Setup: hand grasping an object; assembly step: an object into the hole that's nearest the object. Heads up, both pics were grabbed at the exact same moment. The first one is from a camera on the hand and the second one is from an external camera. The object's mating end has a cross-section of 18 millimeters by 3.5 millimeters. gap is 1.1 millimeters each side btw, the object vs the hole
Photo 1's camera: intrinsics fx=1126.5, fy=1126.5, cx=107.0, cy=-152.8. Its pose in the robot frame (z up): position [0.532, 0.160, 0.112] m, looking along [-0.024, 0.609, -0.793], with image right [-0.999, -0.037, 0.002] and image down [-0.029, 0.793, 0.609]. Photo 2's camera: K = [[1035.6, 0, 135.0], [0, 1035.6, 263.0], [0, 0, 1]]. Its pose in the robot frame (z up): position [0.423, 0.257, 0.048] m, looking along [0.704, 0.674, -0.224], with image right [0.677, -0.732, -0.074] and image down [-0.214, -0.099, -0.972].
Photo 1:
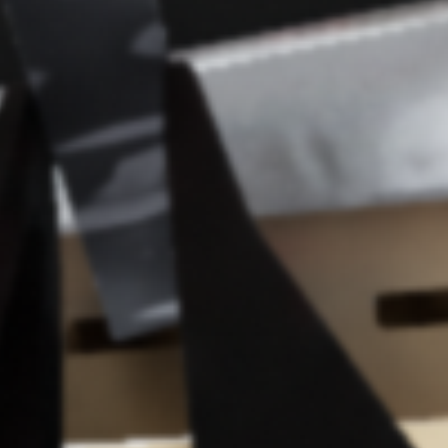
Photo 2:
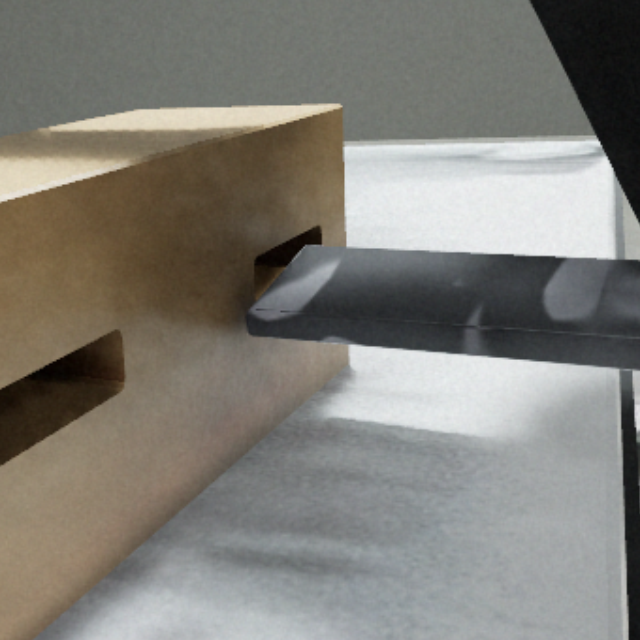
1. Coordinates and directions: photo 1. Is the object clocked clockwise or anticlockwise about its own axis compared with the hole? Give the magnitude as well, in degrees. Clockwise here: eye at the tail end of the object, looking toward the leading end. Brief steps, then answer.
Across its leading end, its midline runs from (111, 333) to (223, 301)
Matched to the hole, that would run from (110, 322) to (225, 312)
So it's rolled about 11° anticlockwise
Answer: 11° anticlockwise
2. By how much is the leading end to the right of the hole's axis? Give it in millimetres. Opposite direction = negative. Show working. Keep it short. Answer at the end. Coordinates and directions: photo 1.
Leading end at (167, 317), hole at (130, 332)
Gap along the axis ≈ 0.8 mm
Pushed straight in, it lands at (168, 320)
Its miss has a component of 39.5 px to the right
Scale that way ≈ 6.44 px/mm
Offset = 39.5 / 6.44 = 6.1 mm
Answer: 6.1
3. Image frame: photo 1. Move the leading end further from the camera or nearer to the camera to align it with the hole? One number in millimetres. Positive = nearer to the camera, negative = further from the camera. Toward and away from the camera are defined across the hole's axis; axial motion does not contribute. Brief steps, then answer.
Photo 1: leading end at (167, 317), hole at (130, 332)
Photo 2: leading end at (277, 288), hole at (290, 263)
Let g be the gap along the axis, d the offset away from photo 1's camera, and s the offset to the right in photo 1
s ≈ 6.1 mm
In photo 1 it looks 0.4 mm out along the axis: 0.5 g + 0.86 d - 0.03 s = 0.4
In photo 2 it looks -1.3 mm out along the axis: 0.92 g + 0.18 d - 0.34 s = -1.3
Solving: g = 0.8 mm, d = 0.2 mm
Answer: 0.2
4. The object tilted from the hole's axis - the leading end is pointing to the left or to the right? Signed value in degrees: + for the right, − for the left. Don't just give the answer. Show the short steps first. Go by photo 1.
Leading end at (167, 317)
50 mm back along its center line: (111, 112)
If it were straight, that would be at (116, 111)
The difference has a component of 5.2 px to the left
At about 7.77 px/mm, that's 5.2 / 7.77 = 0.7 mm
Its tail end leans asin(0.7 / 50) = 1° that way, so its leading end points to the right
Answer: 1
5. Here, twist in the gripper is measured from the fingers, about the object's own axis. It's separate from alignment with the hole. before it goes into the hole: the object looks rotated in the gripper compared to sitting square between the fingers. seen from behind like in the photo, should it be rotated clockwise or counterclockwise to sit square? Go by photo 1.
clockwise
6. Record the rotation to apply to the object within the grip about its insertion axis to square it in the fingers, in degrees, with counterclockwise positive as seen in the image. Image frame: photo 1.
-11°
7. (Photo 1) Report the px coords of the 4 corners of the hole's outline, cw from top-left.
(67, 320), (194, 309), (196, 344), (65, 355)
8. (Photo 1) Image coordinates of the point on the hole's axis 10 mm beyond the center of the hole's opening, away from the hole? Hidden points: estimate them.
(120, 297)
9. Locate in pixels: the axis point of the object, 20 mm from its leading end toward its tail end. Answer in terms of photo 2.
(455, 299)
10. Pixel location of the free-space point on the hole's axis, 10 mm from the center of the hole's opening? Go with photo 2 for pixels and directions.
(372, 268)
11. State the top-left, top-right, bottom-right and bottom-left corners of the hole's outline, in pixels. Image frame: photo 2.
(253, 258), (321, 223), (322, 267), (255, 309)
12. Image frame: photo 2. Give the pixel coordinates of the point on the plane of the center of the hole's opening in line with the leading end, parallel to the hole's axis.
(270, 287)
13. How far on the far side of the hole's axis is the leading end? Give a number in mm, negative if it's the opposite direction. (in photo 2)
-5.4
